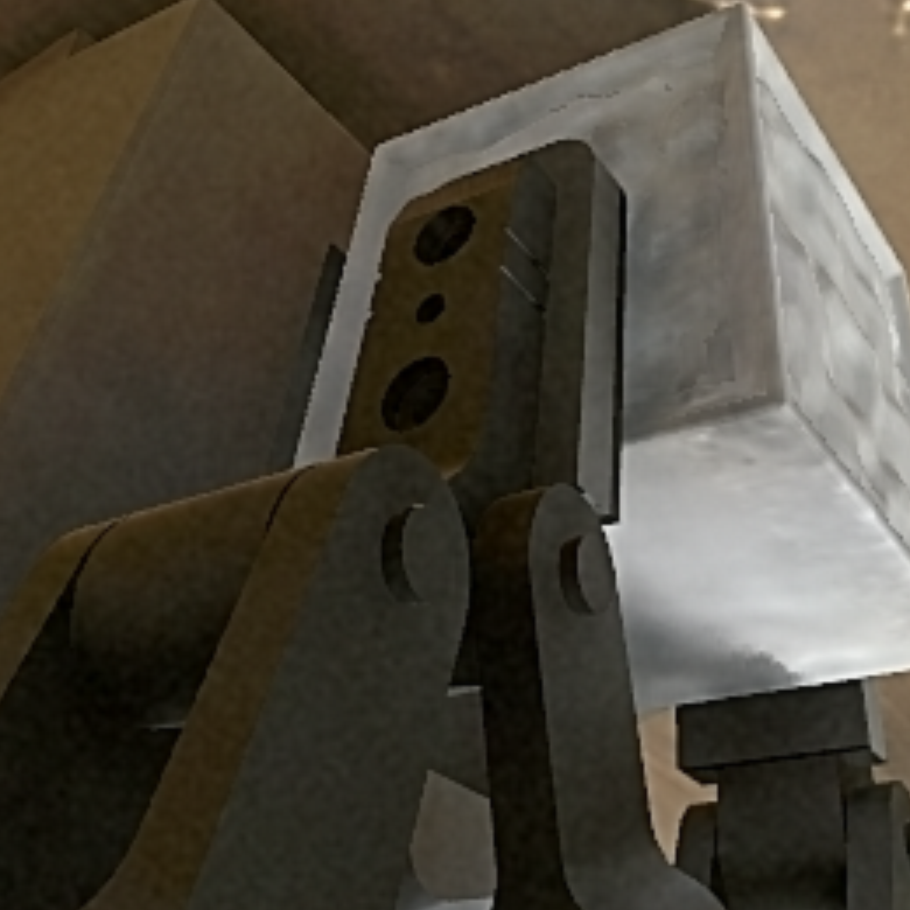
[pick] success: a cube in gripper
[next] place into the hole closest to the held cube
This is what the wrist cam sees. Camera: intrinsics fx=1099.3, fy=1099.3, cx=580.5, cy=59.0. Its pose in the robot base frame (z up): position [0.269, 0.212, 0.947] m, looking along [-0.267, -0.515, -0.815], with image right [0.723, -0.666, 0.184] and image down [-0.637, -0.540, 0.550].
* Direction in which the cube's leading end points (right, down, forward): [-0.86, 0.34, 0.37]

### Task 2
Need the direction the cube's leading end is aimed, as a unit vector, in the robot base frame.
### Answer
[-0.94, 0.20, -0.27]
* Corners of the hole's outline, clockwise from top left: (330, 240), (547, 432), (515, 812), (211, 659)

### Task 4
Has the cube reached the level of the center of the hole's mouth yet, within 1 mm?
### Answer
No

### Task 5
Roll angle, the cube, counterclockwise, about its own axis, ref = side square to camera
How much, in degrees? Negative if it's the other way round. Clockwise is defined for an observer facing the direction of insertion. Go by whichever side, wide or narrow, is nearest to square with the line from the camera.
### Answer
-36

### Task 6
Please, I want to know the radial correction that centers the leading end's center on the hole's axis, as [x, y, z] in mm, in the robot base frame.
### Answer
[-3.3, -8.6, 5.3]

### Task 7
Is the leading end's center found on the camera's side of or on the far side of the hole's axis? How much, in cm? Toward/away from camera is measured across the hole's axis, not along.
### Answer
Camera's side, 0.46 cm

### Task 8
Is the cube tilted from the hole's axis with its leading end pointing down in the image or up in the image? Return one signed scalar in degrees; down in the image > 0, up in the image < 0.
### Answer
0
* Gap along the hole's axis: 1.23 cm

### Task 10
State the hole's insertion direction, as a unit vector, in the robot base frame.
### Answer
[-0.94, 0.19, -0.28]
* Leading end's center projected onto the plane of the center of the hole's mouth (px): (385, 447)
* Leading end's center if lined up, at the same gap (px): (498, 500)
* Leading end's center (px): (463, 426)
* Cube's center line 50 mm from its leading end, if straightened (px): (845, 325)
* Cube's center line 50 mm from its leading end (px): (847, 324)
